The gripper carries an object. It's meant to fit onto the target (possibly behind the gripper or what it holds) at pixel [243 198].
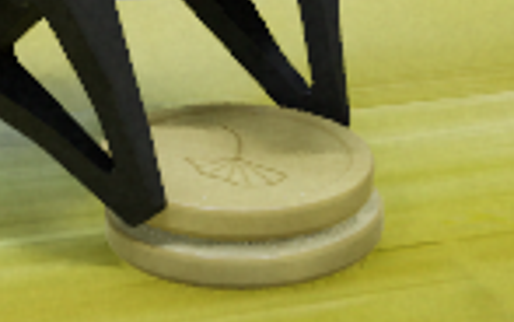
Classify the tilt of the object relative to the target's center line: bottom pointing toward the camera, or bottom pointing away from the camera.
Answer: Away
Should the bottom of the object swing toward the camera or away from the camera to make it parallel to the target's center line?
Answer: Toward
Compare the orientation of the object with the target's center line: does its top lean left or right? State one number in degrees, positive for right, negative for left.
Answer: 2.9
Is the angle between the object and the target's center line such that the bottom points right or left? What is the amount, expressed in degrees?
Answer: Left, 2.9°
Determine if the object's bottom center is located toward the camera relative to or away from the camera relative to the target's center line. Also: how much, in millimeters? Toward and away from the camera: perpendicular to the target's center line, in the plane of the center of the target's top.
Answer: Hard to tell from this view: somewhere between 3.0 mm toward and 8.0 mm away. A closer look or another angle would help.
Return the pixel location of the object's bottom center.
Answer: (235, 180)
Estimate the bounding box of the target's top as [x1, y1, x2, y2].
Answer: [105, 149, 382, 257]
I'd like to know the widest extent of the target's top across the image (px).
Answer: 277 px
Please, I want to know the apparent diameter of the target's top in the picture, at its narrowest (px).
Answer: 109 px
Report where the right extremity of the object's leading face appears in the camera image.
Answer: (371, 184)
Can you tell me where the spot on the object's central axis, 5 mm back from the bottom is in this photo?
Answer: (236, 164)
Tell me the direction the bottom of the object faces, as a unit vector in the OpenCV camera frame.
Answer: [-0.03, 0.96, 0.28]
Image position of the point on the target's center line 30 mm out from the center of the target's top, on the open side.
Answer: (241, 95)
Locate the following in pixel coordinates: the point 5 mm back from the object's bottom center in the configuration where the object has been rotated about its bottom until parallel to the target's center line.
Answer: (235, 164)
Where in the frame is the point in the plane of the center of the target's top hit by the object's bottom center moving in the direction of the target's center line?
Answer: (235, 191)
